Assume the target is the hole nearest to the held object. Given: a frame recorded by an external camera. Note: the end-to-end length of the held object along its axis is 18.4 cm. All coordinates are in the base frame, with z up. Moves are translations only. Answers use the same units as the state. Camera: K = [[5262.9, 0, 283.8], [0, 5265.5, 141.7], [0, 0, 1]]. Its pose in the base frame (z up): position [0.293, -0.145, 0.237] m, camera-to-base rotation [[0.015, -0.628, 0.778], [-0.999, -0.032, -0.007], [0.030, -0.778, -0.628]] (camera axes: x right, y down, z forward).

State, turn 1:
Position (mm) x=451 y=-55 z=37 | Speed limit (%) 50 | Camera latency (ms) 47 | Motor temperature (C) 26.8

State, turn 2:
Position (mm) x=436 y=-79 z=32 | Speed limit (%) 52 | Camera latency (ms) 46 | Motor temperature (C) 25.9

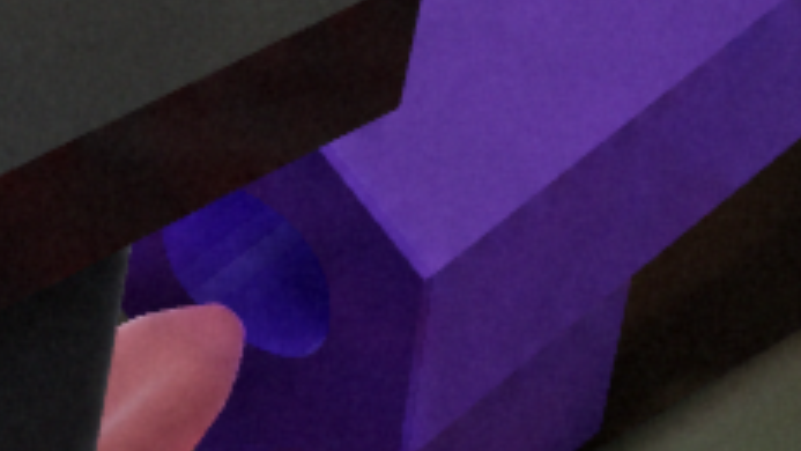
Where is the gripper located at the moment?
x=436 y=-79 z=32

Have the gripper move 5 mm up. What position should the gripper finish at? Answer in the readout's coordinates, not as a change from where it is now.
x=436 y=-79 z=37

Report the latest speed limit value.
52%
